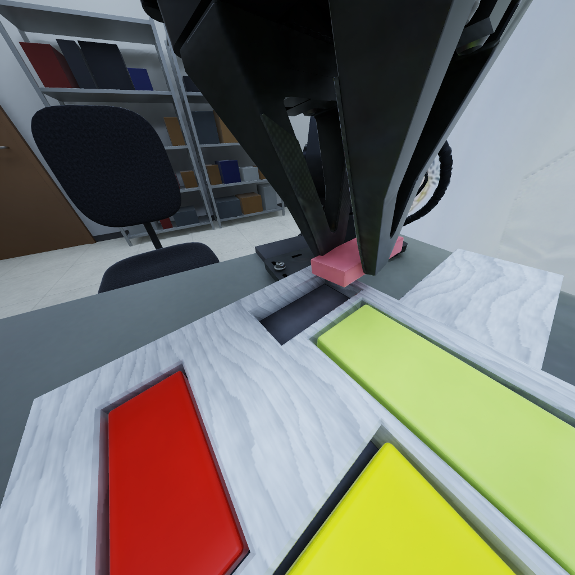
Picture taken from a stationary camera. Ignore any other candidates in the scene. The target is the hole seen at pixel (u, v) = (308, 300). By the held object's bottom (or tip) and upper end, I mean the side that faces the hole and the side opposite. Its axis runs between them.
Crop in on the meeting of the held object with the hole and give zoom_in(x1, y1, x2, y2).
zoom_in(180, 190, 440, 450)
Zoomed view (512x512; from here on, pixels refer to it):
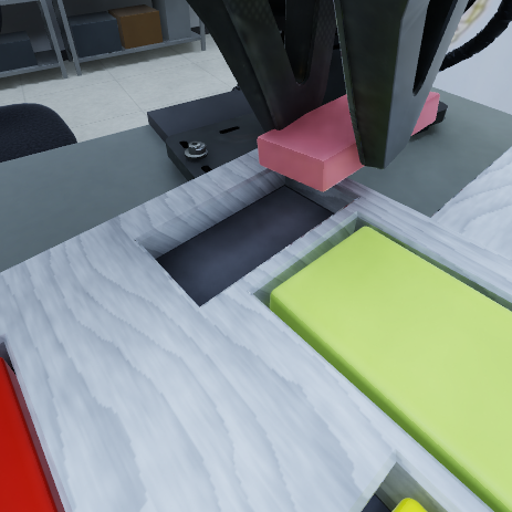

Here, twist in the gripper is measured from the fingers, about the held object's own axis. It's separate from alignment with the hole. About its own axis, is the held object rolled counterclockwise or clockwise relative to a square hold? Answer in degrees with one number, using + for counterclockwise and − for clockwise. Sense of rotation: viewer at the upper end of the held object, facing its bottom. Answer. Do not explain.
-9.9

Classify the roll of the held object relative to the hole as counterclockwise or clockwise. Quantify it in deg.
Clockwise, 1.1°

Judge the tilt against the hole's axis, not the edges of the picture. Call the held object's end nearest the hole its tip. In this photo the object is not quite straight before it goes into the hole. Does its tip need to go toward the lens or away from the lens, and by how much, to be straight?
Away from the lens, 3.1°

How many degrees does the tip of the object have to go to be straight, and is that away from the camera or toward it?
3.1°, away from the camera

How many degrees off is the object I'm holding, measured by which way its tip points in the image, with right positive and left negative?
6.5°

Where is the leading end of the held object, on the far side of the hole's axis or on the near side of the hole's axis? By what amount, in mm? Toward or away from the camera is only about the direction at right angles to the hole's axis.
Far side, 23 mm

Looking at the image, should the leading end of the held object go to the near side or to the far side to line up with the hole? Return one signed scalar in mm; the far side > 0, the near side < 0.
-23

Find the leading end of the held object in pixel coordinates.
(349, 143)

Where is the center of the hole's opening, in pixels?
(252, 217)

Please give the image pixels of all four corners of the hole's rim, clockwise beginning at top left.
(135, 239), (286, 159), (358, 196), (198, 307)

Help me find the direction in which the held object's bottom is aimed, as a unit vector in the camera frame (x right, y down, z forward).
[0.15, 0.84, 0.53]

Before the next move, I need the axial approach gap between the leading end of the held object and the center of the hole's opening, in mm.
8 mm

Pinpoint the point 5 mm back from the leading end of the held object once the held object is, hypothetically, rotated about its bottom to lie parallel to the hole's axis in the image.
(353, 124)

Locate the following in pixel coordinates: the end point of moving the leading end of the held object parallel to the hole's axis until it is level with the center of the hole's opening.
(344, 168)
